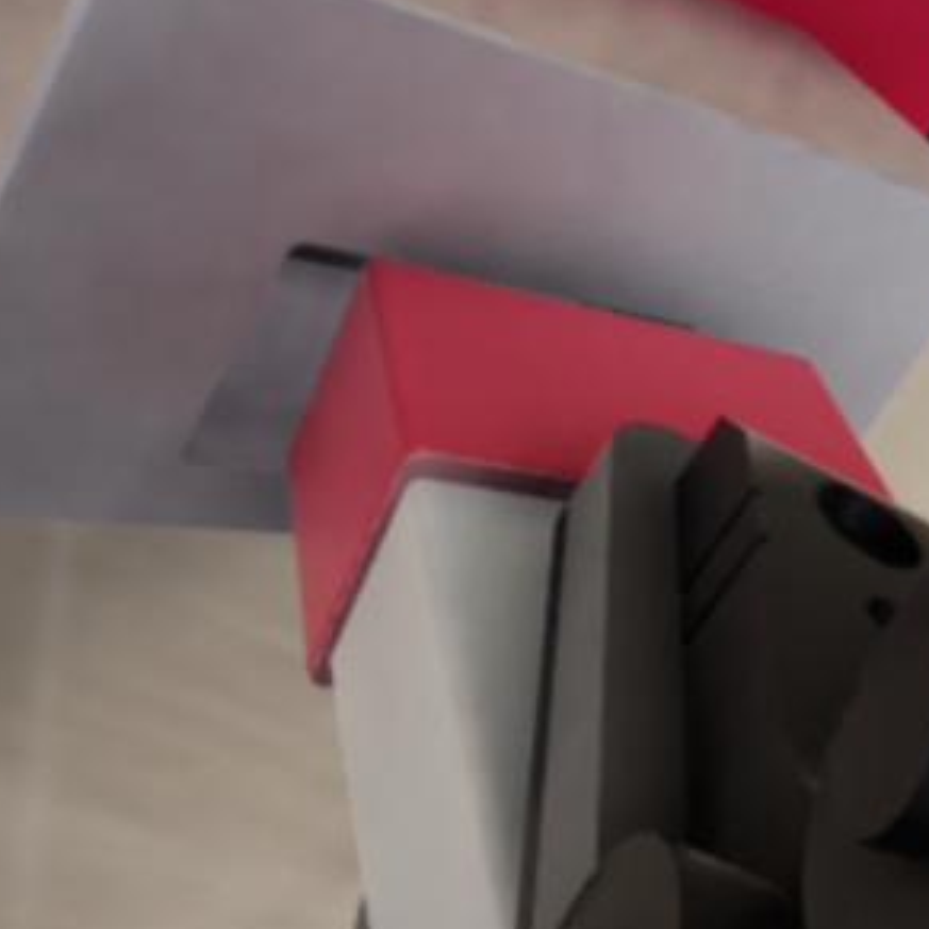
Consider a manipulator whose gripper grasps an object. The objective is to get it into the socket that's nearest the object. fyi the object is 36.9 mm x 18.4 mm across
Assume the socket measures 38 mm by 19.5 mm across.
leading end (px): (561, 408)
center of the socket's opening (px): (462, 389)
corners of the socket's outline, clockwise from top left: (293, 240), (701, 327), (590, 502), (175, 463)
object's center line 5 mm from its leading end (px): (575, 448)
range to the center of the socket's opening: 11.9 cm
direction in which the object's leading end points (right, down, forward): [-0.32, -0.50, 0.81]
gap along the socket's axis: 5.9 mm
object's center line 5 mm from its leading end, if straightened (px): (590, 450)
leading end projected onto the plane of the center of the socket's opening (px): (530, 361)

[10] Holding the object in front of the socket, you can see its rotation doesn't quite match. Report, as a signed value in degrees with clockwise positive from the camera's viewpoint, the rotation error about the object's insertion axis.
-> -7 degrees

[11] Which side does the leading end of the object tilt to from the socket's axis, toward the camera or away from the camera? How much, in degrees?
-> away, 11°

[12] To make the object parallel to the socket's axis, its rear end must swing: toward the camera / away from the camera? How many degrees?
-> away, 11°

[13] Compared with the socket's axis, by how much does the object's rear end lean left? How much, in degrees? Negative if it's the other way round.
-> 9
